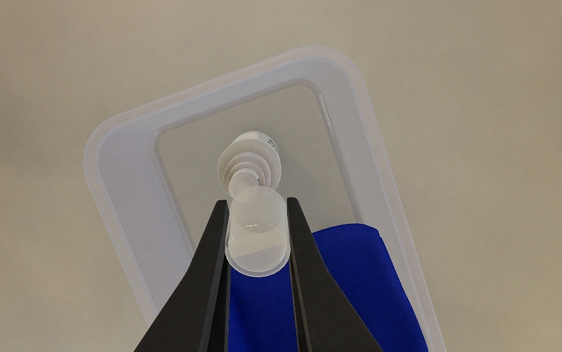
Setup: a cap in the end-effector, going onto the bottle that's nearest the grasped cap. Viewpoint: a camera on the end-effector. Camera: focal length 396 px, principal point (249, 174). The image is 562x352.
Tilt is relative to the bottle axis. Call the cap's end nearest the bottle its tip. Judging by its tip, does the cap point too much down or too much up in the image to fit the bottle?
up

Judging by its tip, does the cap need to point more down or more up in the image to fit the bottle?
down

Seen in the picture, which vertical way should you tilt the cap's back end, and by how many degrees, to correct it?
Up, 13.9°

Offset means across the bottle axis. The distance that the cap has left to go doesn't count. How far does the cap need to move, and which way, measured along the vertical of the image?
3.6 mm toward the top

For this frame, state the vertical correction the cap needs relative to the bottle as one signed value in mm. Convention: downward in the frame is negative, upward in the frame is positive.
+3.6 mm

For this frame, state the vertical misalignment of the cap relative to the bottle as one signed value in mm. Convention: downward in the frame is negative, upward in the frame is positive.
-3.6 mm

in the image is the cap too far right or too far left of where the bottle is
too far right
